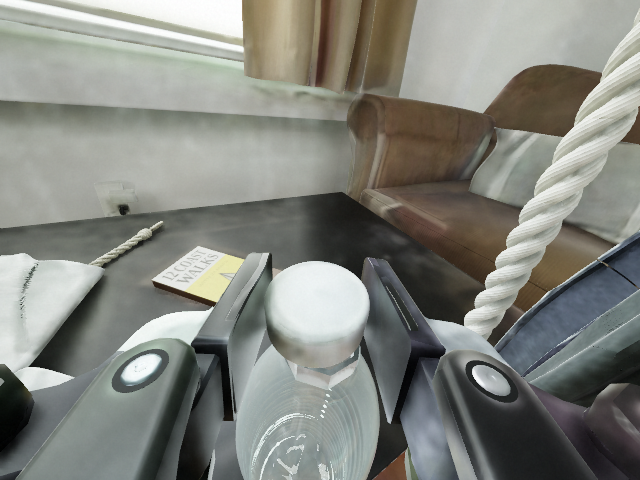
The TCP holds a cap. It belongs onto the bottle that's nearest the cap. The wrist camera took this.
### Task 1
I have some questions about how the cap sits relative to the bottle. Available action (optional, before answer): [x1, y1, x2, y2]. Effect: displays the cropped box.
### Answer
[260, 250, 420, 410]
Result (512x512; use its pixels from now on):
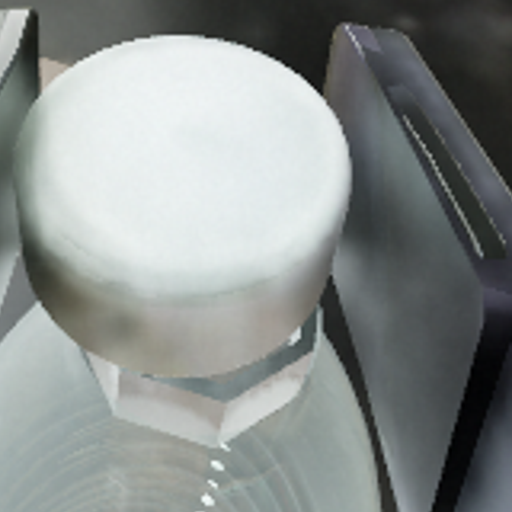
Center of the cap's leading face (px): (178, 221)
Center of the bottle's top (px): (203, 268)
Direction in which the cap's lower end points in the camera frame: [-0.05, 0.83, 0.56]
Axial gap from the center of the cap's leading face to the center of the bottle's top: 3.4 mm
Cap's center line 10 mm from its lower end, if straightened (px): (189, 149)
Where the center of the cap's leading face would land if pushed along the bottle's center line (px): (175, 243)
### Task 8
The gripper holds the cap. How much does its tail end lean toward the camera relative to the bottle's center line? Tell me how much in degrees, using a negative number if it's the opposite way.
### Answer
1
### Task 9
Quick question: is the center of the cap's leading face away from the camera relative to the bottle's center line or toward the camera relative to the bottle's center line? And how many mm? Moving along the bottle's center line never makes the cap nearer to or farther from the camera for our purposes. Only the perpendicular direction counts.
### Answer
2.1 mm away
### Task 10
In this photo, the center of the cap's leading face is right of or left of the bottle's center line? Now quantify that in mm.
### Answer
3.1 mm left
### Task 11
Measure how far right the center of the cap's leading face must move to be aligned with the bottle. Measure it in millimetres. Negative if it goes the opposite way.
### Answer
3.1
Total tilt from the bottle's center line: 4 degrees
